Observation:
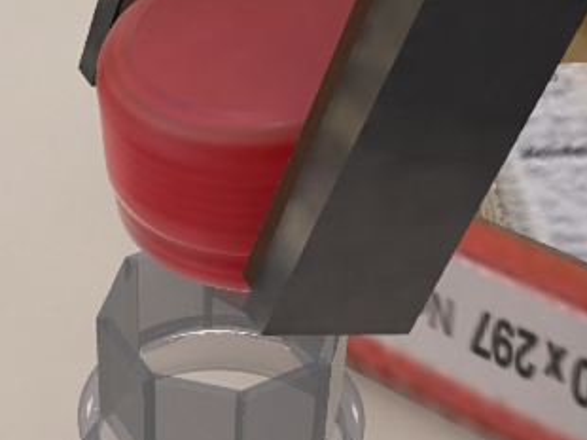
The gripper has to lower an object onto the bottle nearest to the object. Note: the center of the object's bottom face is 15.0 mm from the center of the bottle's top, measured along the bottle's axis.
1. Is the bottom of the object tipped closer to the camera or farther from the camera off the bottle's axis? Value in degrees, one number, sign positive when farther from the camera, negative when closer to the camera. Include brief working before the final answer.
If it were straight, the object would be seen about 52° from end-on
It's seen about 50° from end-on
Its tail end leans 52 - 50 = 2° closer to the camera, so its bottom points farther from the camera
So: 2

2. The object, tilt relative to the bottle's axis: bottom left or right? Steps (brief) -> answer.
Bottom at (274, 184)
10 mm back along its center line: (268, 103)
If it were straight, that would be at (279, 101)
The difference has a component of 10.8 px left
At about 10.48 px/mm, that's 10.8 / 10.48 = 1.0 mm
Its tail end leans asin(1.0 / 10) = 6° that way, so its bottom points right
So: right

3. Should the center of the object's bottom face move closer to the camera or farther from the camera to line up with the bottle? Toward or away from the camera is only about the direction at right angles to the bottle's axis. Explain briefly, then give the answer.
Bottom at (274, 184), bottle at (225, 309)
Gap along the axis ≈ 15.0 mm
Pushed straight on, it lands at (268, 296)
Its miss has a component of 14.1 px farther from the camera
Scale that way ≈ 6.35 px/mm
Offset = 14.1 / 6.35 = 2.2 mm
So: closer
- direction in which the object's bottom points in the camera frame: [0.09, 0.72, 0.69]
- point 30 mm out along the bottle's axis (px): (233, 69)
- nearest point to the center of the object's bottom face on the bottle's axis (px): (229, 196)
